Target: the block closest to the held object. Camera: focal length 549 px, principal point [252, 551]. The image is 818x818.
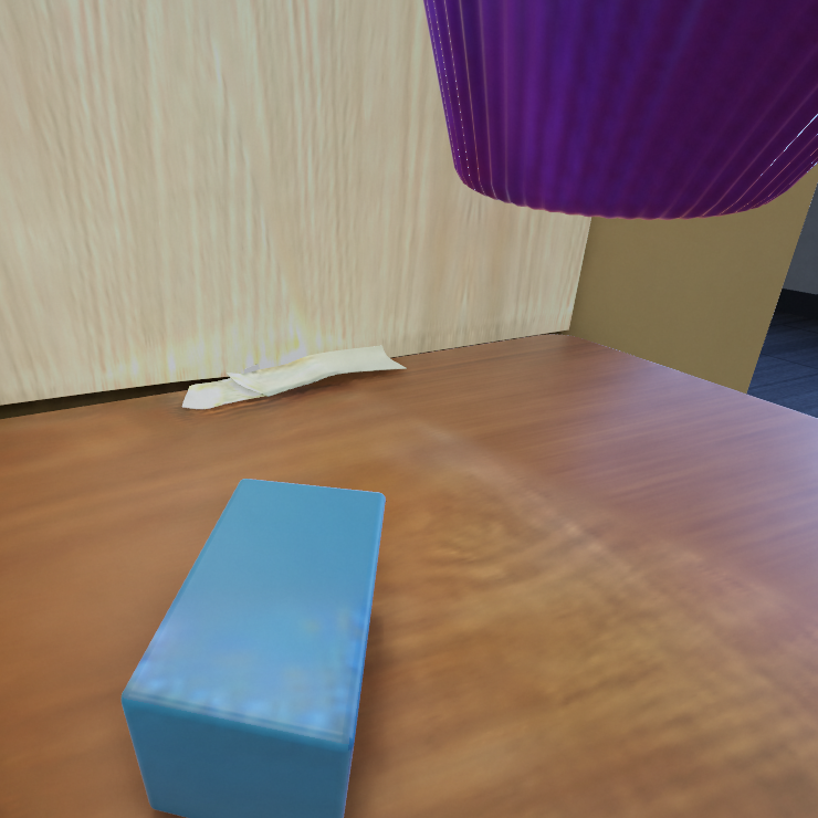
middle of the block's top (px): [280, 571]
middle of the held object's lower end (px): [602, 187]
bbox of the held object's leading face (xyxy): [452, 160, 780, 226]
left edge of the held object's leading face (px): [451, 182]
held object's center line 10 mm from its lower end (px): [647, 59]
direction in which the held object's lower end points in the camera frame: [0.02, 0.72, 0.70]
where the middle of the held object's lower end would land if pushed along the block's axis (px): [488, 570]
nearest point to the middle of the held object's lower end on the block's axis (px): [281, 197]
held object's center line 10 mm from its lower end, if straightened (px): [639, 60]
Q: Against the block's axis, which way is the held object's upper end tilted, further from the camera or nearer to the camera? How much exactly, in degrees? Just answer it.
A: nearer, 7 degrees
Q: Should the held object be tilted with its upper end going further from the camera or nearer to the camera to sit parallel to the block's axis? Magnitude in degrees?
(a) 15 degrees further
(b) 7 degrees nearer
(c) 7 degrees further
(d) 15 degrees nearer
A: c
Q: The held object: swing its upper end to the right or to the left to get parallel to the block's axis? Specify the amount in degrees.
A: left, 2 degrees
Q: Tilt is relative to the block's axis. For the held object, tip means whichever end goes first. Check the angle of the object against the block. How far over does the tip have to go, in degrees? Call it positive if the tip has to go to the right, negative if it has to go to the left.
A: +2°
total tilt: 7 degrees
